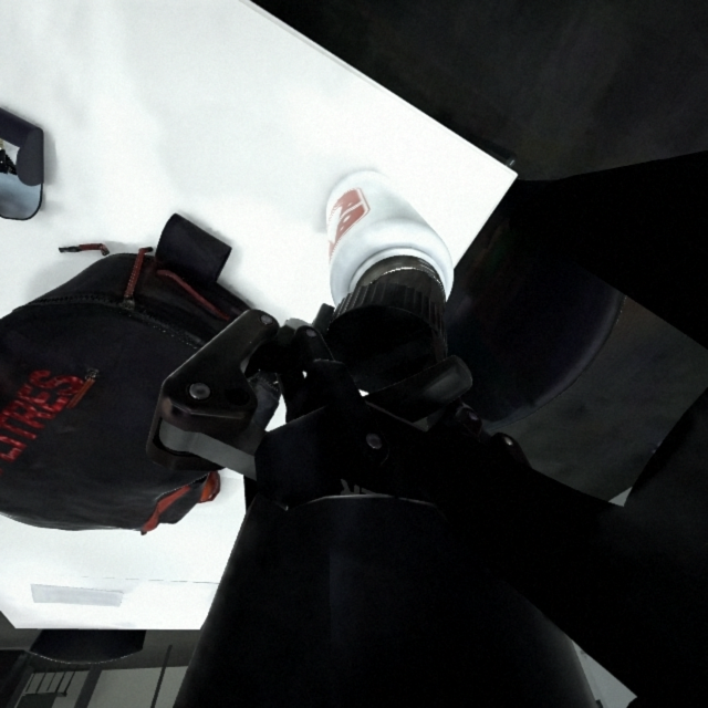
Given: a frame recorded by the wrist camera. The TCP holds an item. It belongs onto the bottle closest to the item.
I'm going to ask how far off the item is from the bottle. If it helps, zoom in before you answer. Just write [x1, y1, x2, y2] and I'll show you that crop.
[290, 230, 490, 430]
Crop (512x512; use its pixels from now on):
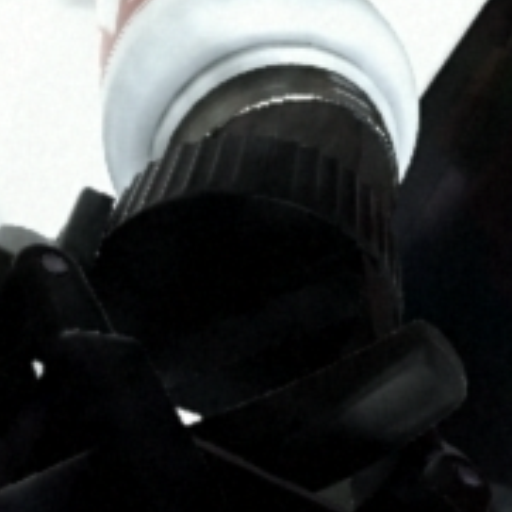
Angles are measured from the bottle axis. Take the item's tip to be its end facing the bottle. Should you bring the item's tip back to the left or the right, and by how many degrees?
The left, 16°
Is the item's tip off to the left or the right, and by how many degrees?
The right, 16°
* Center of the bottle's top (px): [286, 203]
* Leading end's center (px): [249, 258]
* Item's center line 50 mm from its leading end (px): [219, 420]
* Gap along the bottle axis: 15.7 mm
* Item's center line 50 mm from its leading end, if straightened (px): [291, 408]
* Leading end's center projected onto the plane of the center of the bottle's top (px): [239, 223]
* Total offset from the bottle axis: 12.8 mm
